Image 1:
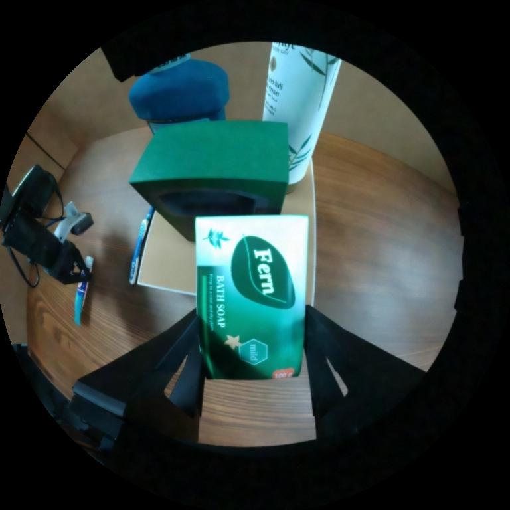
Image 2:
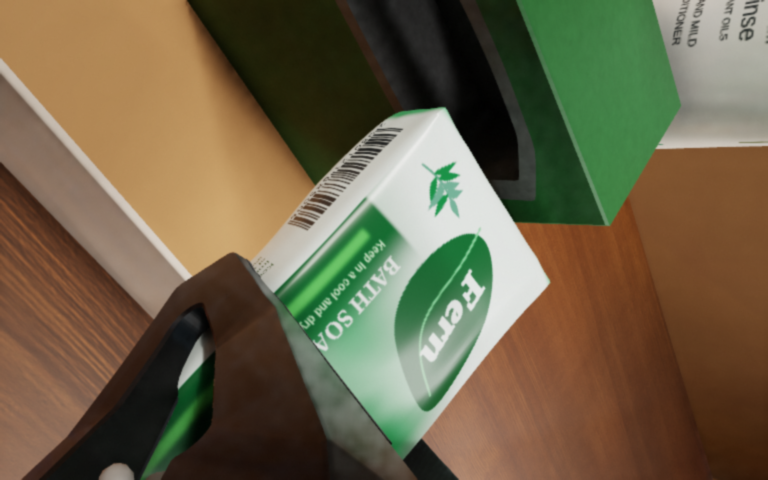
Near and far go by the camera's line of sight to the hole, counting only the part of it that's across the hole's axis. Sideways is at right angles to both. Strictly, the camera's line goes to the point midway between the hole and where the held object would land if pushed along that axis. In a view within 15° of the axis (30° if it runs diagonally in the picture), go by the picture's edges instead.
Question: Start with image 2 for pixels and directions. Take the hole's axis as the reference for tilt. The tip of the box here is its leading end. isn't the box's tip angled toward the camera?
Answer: yes

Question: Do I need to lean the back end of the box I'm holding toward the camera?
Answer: Yes.

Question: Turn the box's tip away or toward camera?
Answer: away

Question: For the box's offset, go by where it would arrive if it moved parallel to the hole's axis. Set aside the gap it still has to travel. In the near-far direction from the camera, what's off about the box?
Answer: It's too far from the camera.

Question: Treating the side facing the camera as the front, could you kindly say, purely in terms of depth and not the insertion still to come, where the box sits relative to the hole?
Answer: Behind it

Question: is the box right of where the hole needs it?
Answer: yes

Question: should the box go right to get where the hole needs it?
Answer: no
